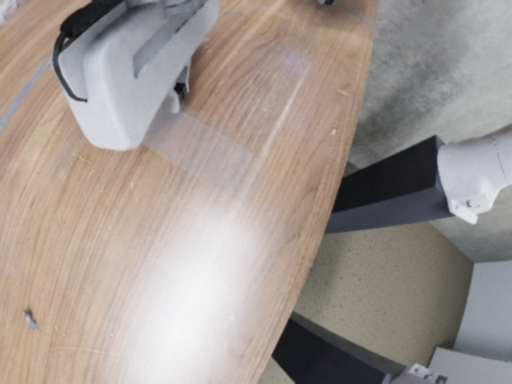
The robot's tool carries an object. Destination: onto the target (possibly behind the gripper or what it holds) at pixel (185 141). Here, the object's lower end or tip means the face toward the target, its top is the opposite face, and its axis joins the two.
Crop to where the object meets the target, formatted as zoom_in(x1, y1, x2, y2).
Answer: zoom_in(90, 0, 390, 300)
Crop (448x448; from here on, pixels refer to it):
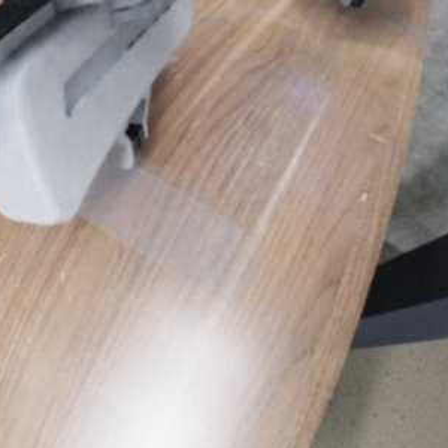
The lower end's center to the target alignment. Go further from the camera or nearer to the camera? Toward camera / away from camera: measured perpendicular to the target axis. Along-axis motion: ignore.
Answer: Further
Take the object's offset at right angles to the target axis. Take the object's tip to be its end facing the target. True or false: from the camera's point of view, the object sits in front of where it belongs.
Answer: True
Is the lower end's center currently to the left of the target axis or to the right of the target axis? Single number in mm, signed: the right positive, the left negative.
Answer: 14.8
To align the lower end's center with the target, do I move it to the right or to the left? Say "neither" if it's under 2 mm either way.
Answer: Left
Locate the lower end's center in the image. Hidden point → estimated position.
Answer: [162, 215]
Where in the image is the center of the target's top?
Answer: [142, 211]
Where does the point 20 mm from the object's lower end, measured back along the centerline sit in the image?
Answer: [166, 203]
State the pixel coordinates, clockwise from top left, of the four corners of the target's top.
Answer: [89, 139], [247, 229], [208, 298], [41, 197]
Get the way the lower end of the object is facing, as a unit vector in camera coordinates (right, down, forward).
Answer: [-0.35, 0.18, 0.92]
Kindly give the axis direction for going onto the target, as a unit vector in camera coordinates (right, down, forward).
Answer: [-0.28, 0.21, 0.94]
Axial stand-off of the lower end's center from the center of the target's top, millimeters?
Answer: Can't tell exactly at this size: about 10 to 38 mm. A closer look would settle it.
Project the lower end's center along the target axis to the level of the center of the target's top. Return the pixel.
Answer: [161, 226]
